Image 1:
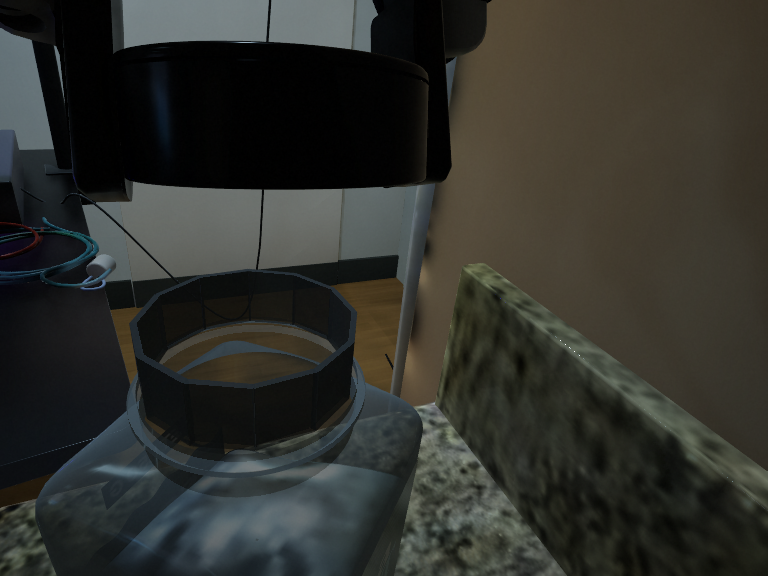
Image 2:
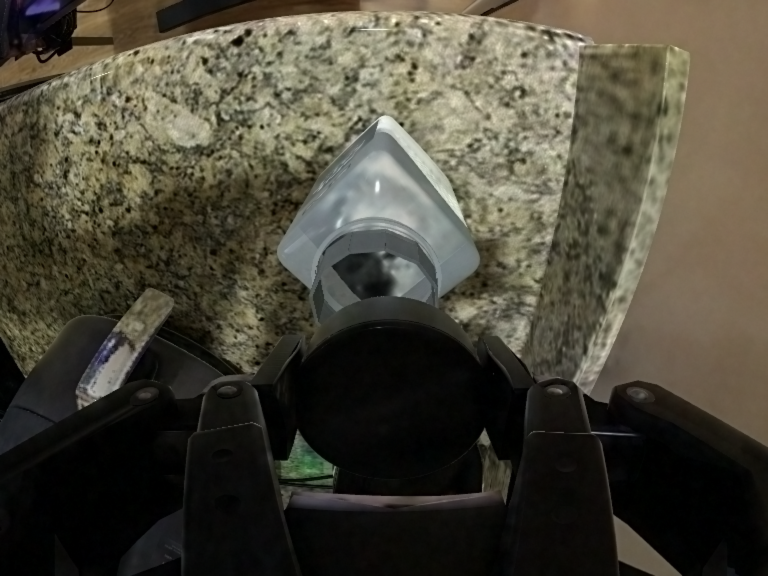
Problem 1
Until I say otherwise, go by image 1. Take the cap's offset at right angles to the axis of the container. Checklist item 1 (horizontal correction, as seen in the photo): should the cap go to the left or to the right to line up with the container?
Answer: Left
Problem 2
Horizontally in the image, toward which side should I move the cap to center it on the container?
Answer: The left.
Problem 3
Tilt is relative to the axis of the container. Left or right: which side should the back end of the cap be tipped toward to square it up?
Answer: Right
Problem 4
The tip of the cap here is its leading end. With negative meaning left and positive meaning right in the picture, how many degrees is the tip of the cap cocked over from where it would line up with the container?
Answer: 2°
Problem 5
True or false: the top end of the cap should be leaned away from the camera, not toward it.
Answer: False
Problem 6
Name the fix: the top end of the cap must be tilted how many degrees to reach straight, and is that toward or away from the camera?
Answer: 12 degrees toward the camera
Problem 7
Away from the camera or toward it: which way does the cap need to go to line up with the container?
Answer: away
